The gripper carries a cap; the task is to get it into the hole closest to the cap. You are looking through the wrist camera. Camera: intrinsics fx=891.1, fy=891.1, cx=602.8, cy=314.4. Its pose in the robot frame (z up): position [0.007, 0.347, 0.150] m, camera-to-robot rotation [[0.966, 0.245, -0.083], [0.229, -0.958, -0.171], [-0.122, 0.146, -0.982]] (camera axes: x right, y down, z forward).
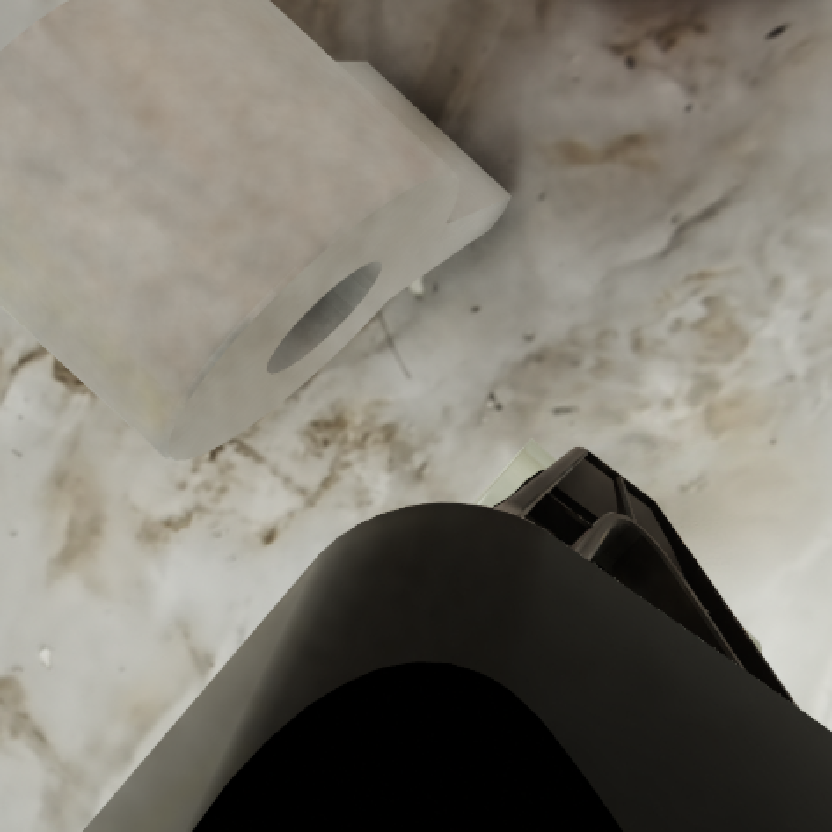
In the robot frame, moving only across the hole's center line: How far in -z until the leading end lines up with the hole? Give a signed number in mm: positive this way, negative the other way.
0.5
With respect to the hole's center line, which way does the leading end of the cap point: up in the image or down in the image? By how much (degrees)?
1 degree down
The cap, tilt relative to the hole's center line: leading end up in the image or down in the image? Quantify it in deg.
1 degree down
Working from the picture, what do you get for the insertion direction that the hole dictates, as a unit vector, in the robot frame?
[-0.87, 0.49, 0.00]
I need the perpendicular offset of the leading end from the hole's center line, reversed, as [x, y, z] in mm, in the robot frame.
[0.7, 1.3, -0.5]
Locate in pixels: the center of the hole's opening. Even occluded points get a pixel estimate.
(326, 317)
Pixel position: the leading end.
(489, 486)
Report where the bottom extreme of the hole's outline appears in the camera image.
(269, 373)
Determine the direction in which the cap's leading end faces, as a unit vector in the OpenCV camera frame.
[-0.75, -0.66, 0.01]
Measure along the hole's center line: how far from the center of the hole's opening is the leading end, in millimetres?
27.6 mm
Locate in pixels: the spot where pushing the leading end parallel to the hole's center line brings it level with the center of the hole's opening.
(317, 326)
